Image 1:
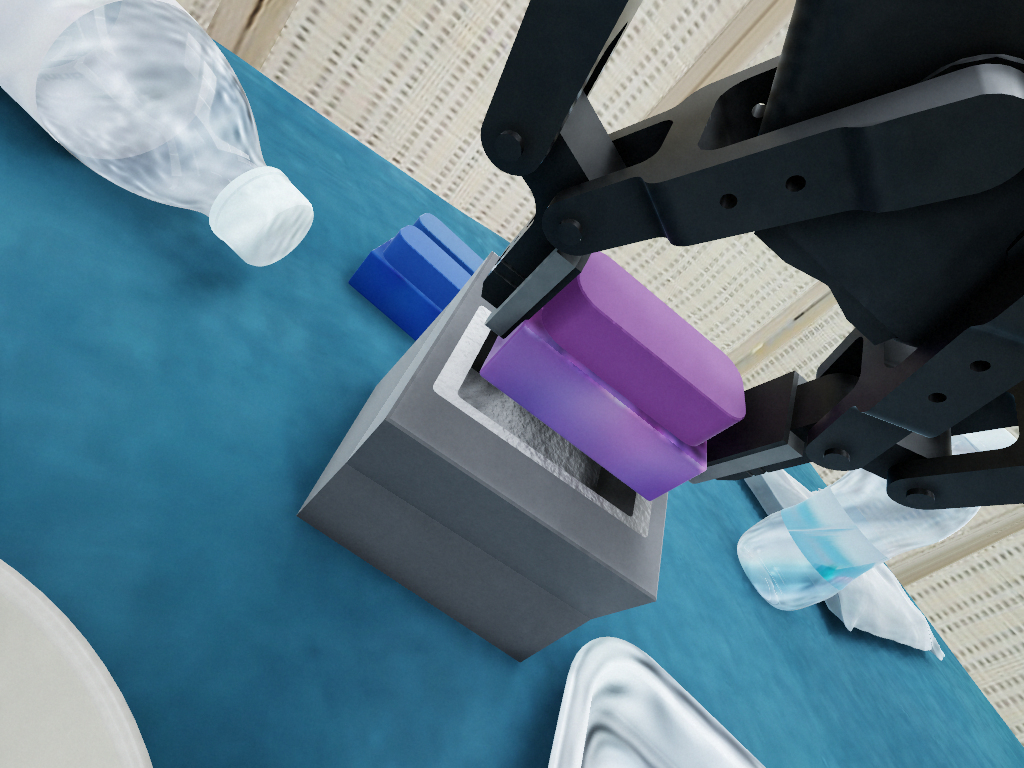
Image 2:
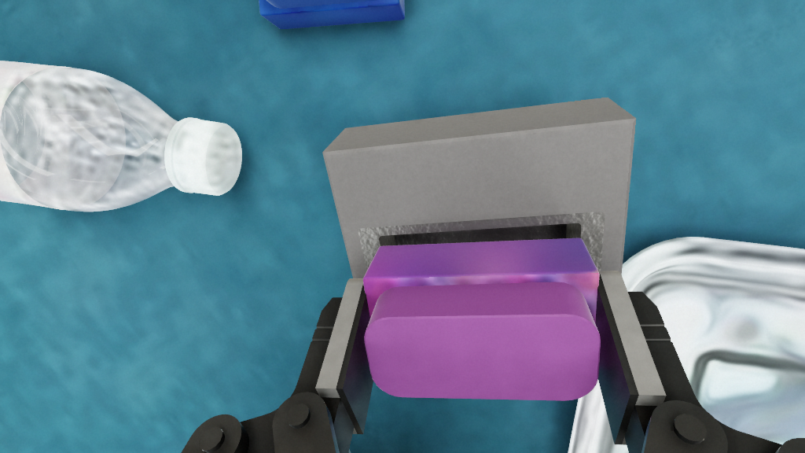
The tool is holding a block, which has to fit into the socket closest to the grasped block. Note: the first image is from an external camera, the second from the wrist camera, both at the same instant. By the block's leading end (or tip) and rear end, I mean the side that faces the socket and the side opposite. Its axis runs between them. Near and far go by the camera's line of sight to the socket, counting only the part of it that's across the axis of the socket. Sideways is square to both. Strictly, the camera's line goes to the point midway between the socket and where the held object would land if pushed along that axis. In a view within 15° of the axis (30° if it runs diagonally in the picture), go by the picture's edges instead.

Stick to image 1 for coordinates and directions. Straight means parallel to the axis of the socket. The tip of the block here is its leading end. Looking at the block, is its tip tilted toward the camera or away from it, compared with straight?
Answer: toward
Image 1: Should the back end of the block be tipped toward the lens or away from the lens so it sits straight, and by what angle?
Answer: Toward the lens, 4°
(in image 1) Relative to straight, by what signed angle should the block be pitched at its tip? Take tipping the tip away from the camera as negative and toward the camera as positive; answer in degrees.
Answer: -4°
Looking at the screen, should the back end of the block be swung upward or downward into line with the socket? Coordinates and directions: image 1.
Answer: downward
